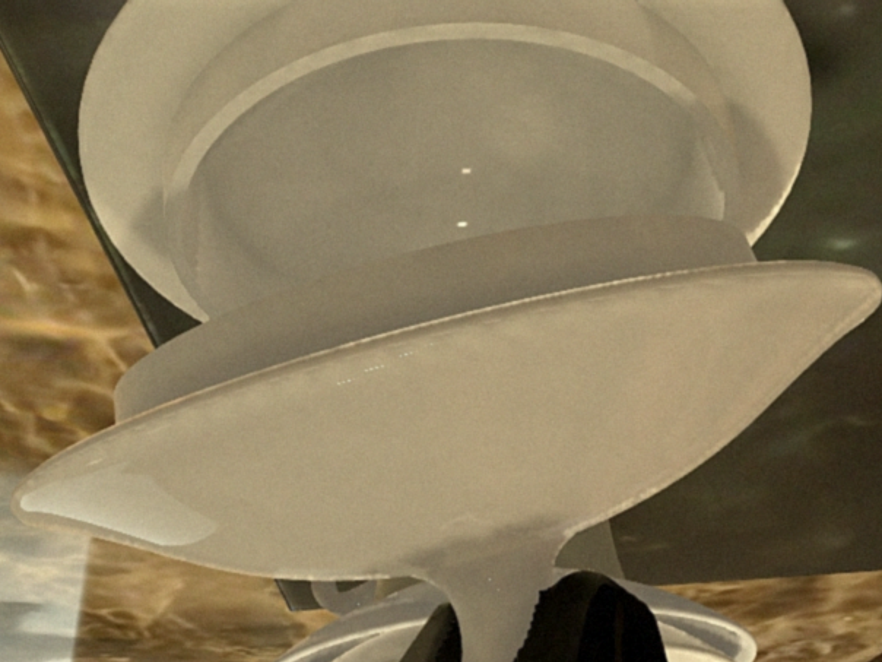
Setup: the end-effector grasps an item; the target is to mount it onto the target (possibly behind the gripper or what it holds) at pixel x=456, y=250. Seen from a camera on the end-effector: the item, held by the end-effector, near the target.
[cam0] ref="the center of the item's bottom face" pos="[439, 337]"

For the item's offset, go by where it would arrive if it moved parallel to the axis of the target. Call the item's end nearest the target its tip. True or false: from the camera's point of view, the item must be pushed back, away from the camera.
True
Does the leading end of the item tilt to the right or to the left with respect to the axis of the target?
left
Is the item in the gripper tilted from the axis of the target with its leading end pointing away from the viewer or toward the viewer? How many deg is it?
toward, 20.8°
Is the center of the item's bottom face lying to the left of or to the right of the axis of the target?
left
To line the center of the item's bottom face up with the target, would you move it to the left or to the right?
right
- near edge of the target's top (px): [442, 19]
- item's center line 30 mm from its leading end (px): [499, 584]
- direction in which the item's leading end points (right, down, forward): [-0.24, -0.95, 0.19]
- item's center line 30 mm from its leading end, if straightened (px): [455, 577]
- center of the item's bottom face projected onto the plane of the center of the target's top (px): [431, 232]
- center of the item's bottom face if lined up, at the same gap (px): [465, 353]
